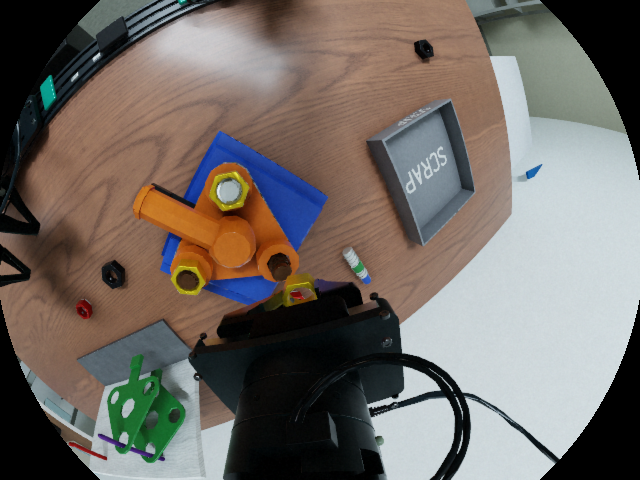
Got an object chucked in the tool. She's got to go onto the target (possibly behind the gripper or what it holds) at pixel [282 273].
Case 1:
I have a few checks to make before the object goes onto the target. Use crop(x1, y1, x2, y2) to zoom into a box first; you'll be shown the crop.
crop(240, 220, 340, 320)
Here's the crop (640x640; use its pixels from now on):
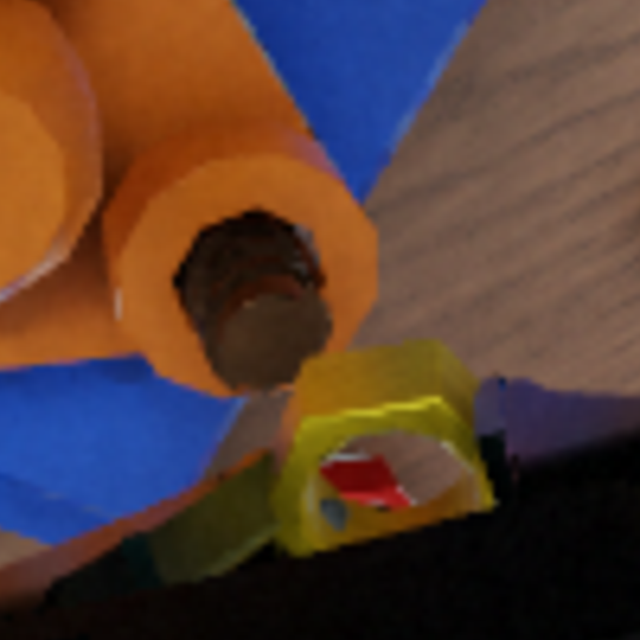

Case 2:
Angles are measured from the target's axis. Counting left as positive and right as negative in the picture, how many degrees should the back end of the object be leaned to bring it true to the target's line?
-15°

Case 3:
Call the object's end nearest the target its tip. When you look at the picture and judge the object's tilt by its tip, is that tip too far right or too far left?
The tip is too far right.

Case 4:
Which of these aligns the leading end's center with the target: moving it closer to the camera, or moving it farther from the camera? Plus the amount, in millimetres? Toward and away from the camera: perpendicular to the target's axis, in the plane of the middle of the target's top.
closer, 5.8 mm

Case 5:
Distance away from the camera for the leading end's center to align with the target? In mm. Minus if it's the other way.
-5.8

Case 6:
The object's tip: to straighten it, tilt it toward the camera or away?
Toward, by 7°.

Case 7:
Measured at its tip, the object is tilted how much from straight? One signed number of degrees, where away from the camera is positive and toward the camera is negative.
+7°
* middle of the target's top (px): [273, 344]
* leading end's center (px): [391, 440]
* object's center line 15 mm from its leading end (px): [393, 504]
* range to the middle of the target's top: 21.3 cm
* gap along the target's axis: 26.5 mm
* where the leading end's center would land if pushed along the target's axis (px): [339, 347]
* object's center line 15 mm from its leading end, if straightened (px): [426, 502]
